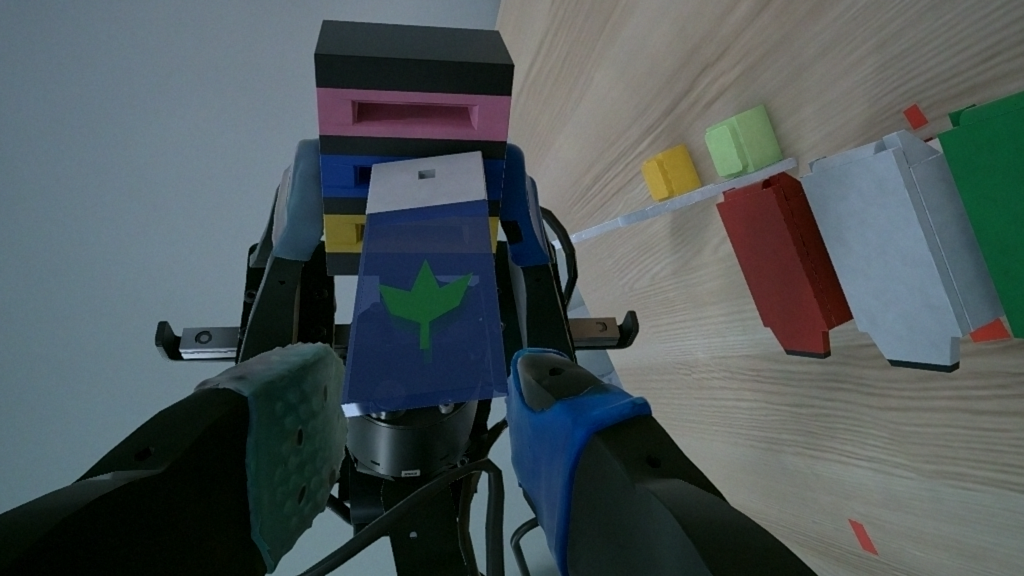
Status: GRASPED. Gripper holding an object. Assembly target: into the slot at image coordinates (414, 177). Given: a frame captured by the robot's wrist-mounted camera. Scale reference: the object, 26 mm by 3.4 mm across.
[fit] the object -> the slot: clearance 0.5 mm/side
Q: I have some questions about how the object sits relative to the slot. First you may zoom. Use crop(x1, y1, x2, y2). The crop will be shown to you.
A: crop(170, 20, 630, 480)
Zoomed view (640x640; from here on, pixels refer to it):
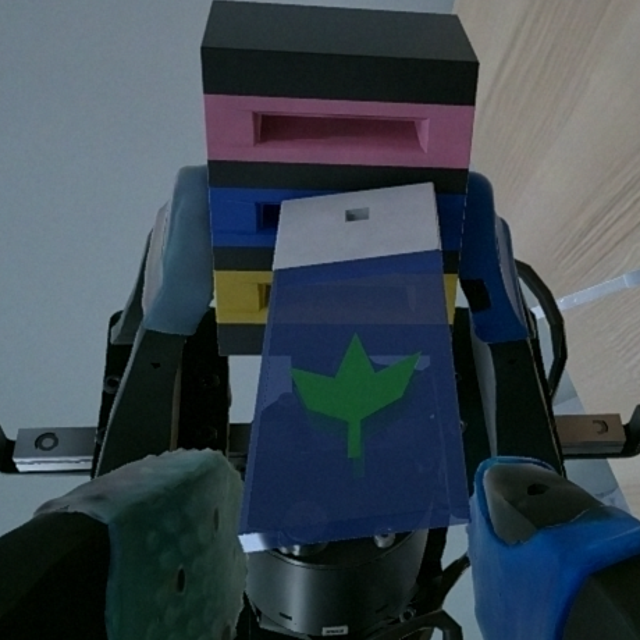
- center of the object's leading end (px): (359, 199)
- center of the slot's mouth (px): (340, 219)
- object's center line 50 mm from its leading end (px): (357, 382)
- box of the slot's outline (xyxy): [260, 204, 418, 235]
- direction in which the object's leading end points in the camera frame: [-0.09, -0.62, 0.78]
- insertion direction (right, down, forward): [-0.14, -0.58, 0.80]
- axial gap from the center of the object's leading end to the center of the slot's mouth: 1.4 mm
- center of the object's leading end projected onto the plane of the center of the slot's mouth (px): (358, 195)
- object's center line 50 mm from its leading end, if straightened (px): (376, 366)
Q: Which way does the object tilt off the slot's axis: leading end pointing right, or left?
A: right
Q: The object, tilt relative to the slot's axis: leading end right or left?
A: right
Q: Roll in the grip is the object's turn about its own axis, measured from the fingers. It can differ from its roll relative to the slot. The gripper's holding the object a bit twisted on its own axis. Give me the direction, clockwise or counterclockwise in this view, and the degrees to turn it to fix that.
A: Clockwise, 6°
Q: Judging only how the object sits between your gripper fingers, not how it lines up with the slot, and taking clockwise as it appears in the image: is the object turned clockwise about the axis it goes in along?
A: No
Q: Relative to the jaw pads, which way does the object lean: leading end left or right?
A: left
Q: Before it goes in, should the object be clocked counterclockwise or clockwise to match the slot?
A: clockwise
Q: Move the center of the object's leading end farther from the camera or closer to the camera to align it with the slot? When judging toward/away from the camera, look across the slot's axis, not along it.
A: farther
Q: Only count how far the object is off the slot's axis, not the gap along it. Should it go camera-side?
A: No.
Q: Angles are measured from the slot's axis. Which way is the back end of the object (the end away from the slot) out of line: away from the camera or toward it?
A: Away from the camera
